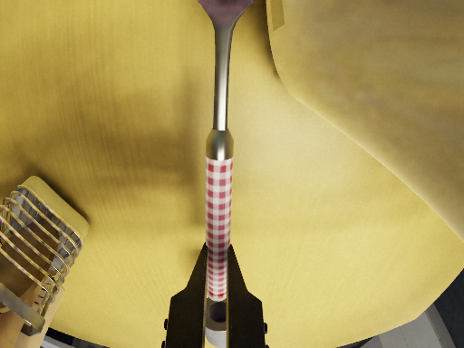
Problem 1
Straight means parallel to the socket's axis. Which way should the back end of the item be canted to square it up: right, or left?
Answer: It should be canted left.

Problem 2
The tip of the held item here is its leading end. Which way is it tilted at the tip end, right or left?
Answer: left

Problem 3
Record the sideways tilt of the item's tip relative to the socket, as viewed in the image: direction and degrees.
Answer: Left, 4°

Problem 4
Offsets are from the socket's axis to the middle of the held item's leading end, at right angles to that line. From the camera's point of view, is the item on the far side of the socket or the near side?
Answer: The far side

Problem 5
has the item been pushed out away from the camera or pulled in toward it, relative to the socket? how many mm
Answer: pushed out away from the camera, 3.0 mm

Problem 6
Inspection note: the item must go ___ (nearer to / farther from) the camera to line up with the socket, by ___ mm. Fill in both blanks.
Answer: Nearer to, 3.0 mm
